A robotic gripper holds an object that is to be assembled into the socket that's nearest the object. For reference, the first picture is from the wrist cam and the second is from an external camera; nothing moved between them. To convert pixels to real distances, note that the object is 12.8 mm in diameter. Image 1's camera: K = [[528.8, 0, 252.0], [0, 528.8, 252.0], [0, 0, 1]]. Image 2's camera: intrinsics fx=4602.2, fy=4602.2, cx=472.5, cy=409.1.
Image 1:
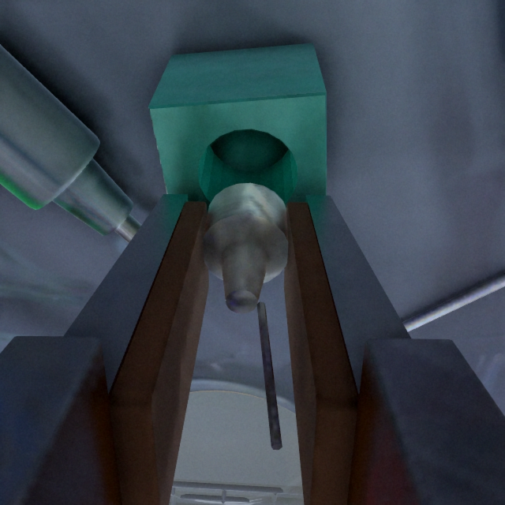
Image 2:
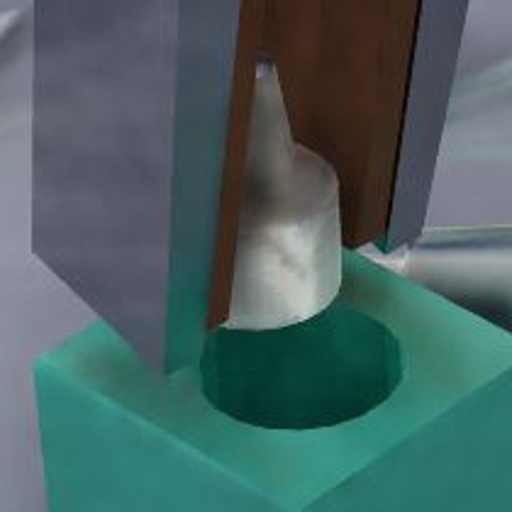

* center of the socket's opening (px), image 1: [247, 176]
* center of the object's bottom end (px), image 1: [247, 218]
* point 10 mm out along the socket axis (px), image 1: [246, 208]
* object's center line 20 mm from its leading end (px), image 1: [241, 303]
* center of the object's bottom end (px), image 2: [257, 280]
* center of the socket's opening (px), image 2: [299, 365]
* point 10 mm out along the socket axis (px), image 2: [293, 260]
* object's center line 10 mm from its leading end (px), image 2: [252, 173]
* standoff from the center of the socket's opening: 6 mm
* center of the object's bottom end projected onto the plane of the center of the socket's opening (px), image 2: [261, 341]
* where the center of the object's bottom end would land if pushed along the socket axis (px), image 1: [248, 199]
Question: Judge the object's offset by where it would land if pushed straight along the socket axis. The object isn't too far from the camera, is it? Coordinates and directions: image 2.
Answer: Yes, it is.
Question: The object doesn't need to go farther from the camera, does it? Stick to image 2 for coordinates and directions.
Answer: No, it doesn't.
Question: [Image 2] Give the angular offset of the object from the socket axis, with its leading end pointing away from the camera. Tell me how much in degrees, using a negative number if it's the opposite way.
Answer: 0
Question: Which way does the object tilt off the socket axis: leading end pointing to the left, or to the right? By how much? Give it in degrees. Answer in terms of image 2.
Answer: 1 degree left
